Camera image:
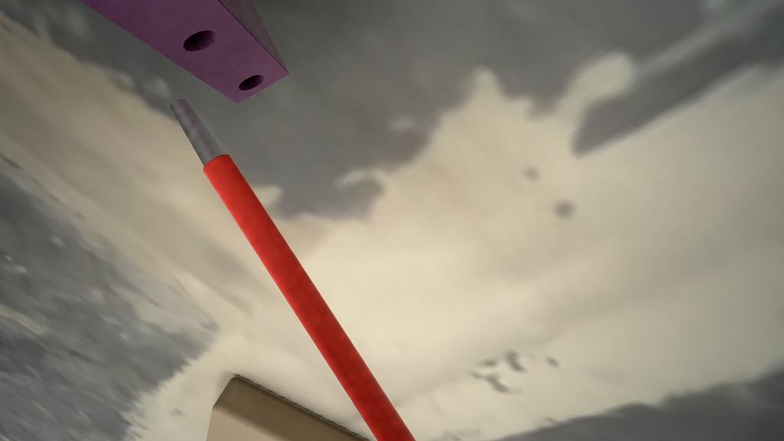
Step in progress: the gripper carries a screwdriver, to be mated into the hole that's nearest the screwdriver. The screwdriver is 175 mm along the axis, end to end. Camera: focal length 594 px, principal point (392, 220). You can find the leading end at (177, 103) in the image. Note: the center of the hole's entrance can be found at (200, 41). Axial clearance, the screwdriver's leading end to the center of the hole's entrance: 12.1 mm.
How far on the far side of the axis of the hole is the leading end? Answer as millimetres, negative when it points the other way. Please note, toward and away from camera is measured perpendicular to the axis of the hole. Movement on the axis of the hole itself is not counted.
-4
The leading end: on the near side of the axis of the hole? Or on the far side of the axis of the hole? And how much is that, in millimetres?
Near side, 4 mm
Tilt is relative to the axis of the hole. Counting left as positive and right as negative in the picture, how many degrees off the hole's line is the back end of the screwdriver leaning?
-6°
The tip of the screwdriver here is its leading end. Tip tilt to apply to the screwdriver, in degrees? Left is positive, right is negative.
-6°
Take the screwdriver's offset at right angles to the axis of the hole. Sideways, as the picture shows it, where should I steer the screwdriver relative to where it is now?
Further right
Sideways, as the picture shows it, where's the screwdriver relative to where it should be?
Too far left
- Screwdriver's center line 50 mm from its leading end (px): (317, 318)
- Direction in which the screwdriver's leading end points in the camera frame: [-0.56, -0.83, 0.09]
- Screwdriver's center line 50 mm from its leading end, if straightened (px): (293, 332)
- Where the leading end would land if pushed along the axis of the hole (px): (151, 50)
